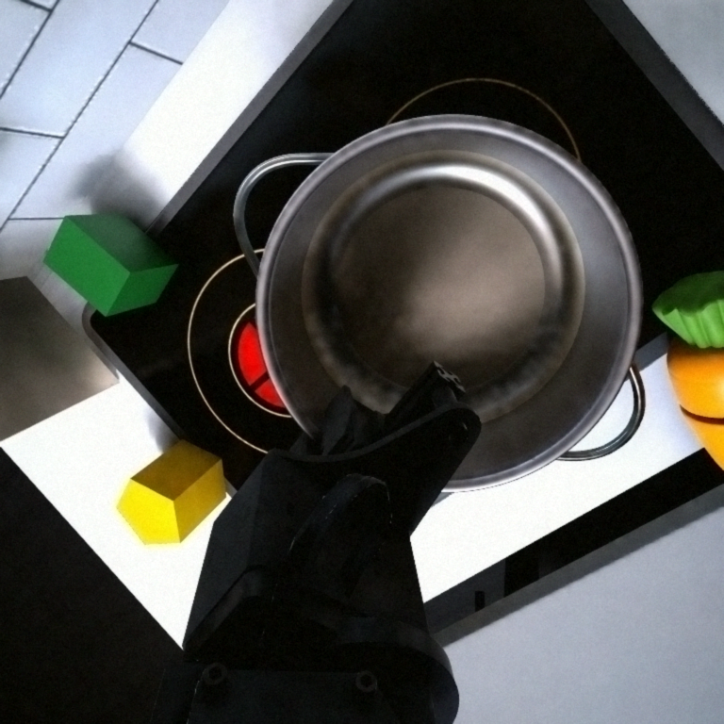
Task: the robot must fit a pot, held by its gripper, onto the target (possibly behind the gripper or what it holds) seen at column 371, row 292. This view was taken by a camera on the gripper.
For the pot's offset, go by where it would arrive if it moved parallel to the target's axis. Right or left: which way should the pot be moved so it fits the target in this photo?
left

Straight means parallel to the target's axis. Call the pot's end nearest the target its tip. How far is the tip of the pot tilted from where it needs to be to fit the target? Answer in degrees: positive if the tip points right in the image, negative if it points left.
-9°

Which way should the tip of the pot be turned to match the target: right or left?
Right

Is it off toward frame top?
Yes
